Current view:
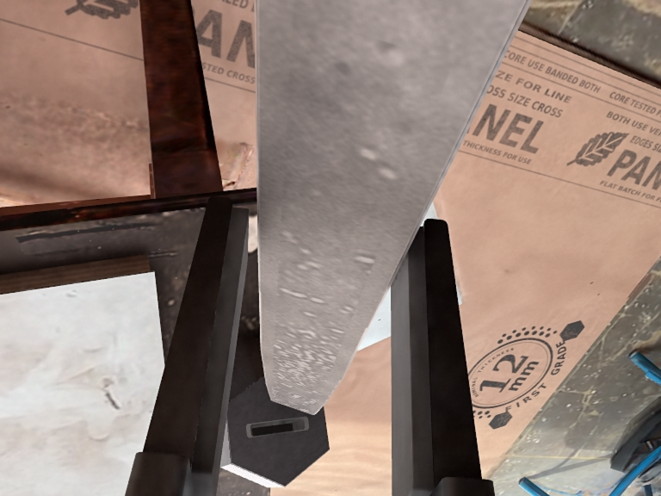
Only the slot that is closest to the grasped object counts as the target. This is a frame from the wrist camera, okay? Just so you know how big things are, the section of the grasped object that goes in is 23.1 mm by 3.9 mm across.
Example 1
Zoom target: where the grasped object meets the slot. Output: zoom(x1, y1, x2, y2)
zoom(210, 310, 360, 460)
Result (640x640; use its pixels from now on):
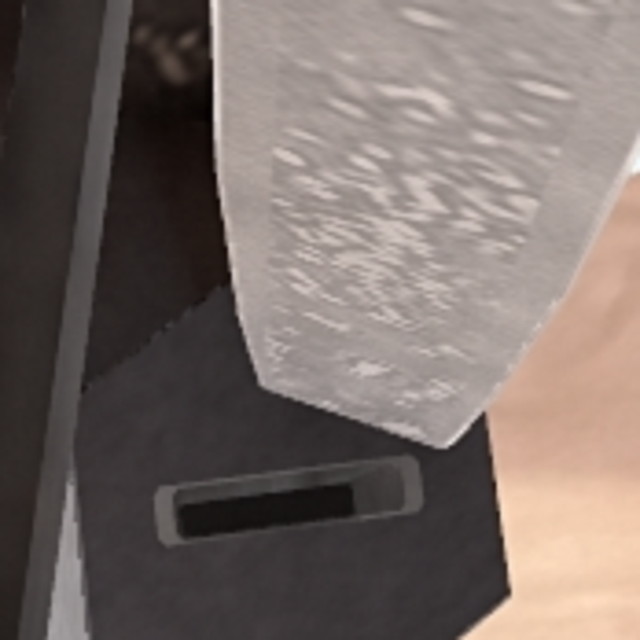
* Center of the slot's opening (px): (290, 499)
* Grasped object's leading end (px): (356, 403)
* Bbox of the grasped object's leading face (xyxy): [254, 355, 459, 452]
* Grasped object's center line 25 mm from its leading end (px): (367, 352)
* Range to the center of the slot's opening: 33.3 cm
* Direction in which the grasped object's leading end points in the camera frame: [-0.08, 0.38, 0.92]

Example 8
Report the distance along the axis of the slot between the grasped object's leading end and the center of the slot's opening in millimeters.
Unclear from nearly end-on: roughly 14 to 48 mm. A look from the side would help.
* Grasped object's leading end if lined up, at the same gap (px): (347, 472)
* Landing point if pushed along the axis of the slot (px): (299, 437)
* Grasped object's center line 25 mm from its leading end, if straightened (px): (410, 372)

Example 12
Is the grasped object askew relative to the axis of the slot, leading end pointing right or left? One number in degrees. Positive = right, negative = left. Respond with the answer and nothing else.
9

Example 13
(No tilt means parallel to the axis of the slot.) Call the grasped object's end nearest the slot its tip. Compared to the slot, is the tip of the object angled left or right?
Right.

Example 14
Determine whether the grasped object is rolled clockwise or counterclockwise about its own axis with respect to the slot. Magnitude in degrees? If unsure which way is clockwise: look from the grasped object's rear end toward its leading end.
27° clockwise

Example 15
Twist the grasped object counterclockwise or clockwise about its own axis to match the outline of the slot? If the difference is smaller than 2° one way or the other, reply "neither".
Counterclockwise

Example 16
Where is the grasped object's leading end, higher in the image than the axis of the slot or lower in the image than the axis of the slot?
Higher

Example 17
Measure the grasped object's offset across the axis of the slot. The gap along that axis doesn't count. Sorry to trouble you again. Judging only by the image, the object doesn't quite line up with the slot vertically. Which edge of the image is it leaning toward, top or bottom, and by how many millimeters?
Top, 6 mm

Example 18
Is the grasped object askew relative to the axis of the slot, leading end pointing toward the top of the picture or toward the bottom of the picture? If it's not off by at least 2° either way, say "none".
Down

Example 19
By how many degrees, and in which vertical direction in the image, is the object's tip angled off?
4° down
